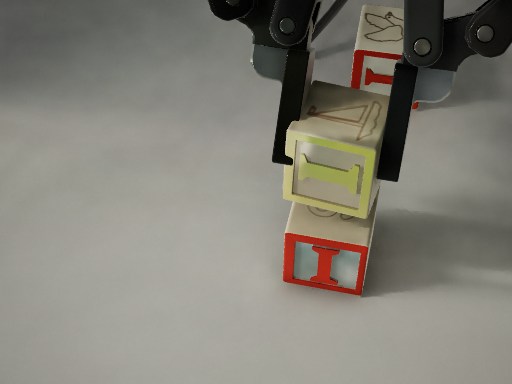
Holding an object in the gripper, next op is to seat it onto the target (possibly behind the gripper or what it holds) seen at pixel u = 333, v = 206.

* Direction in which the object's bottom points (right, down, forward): [-0.04, 0.76, 0.65]
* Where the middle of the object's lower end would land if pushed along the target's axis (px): (333, 205)
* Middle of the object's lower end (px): (335, 182)
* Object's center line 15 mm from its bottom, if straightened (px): (338, 152)
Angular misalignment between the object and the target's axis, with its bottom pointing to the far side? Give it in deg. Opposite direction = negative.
-9
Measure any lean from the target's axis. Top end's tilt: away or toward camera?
away
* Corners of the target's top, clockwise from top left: (300, 168), (381, 181), (369, 247), (283, 232)
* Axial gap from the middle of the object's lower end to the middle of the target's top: 12.8 mm
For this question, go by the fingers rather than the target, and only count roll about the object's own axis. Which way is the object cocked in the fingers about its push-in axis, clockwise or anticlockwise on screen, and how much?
clockwise, 6°
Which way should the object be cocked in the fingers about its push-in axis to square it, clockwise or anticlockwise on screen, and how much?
anticlockwise, 6°
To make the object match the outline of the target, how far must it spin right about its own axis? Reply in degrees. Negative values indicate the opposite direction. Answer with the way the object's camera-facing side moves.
+6
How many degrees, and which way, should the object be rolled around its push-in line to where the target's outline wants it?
6° counterclockwise.
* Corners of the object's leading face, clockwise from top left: (307, 146), (387, 165), (367, 220), (281, 199)
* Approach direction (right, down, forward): [-0.01, 0.65, 0.76]
